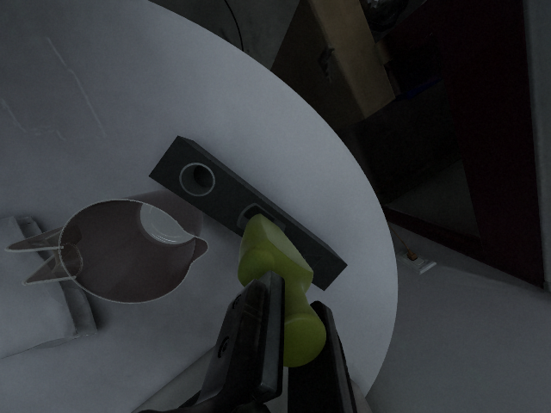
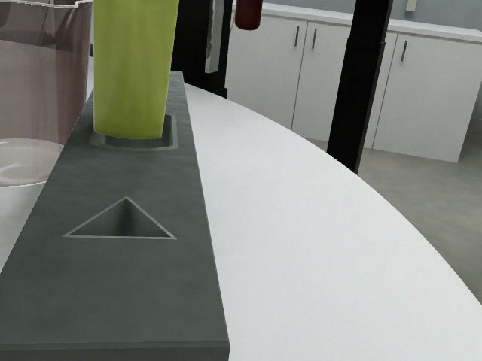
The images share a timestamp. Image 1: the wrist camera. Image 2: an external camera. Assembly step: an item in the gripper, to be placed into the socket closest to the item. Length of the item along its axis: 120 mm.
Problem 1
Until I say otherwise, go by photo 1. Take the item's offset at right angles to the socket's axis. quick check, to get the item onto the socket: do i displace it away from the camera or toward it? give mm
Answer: toward the camera, 3.7 mm

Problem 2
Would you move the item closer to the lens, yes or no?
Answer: Yes

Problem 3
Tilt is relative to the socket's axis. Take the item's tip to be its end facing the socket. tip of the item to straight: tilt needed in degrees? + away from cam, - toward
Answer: -3°

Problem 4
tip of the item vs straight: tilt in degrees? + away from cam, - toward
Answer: +3°
